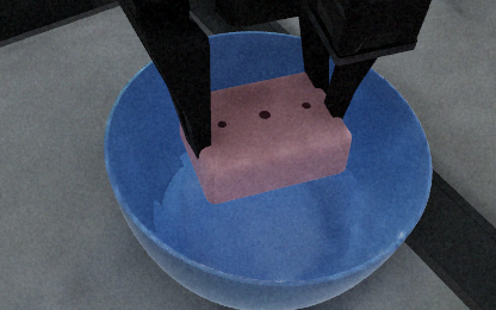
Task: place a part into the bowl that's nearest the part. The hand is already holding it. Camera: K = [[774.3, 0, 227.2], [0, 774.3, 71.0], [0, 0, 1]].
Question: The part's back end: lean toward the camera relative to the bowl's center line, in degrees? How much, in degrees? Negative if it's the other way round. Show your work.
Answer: If it were straight, the part would be seen about 40° from end-on
It's seen about 43° from end-on
Its back end leans 43 - 40 = 3° away from the camera, so its bottom points toward the camera
So: -3

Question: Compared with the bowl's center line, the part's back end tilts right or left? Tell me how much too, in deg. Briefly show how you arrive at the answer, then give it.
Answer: Bottom at [261, 154]
20 mm back along its center line: [264, 122]
If it were straight, that would be at [265, 124]
The difference has a component of 2.0 px left
At about 2.37 px/mm, that's 2.0 / 2.37 = 0.8 mm
Its back end leans asin(0.8 / 20) = 2° that way, so its bottom points right
So: left, 2°

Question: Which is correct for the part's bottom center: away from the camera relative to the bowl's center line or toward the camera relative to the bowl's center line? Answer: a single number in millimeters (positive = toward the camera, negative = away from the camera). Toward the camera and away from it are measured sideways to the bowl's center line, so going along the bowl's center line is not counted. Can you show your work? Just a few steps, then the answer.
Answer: Bottom at [261, 154], bowl at [268, 139]
Gap along the axis ≈ 3.2 mm
Pushed straight in, it lands at [260, 158]
Its miss has a component of 21.0 px toward the camera
Scale that way ≈ 1.7 px/mm
Offset = 21.0 / 1.7 = 12.4 mm
So: 12.4

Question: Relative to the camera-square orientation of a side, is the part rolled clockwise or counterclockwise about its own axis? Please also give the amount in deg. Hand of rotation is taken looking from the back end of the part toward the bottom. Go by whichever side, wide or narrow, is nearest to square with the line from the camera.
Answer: counterclockwise, 25°

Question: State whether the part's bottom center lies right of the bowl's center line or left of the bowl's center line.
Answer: left

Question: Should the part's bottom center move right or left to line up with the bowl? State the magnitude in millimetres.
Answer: right, 2.3 mm
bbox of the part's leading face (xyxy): [180, 107, 345, 208]
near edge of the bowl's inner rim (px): [246, 278]
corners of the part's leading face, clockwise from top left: [180, 135], [305, 107], [345, 174], [209, 208]
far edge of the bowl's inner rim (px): [285, 35]
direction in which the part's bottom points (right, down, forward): [-0.04, 0.75, 0.66]
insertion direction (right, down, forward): [-0.07, 0.71, 0.70]
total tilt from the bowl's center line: 4°
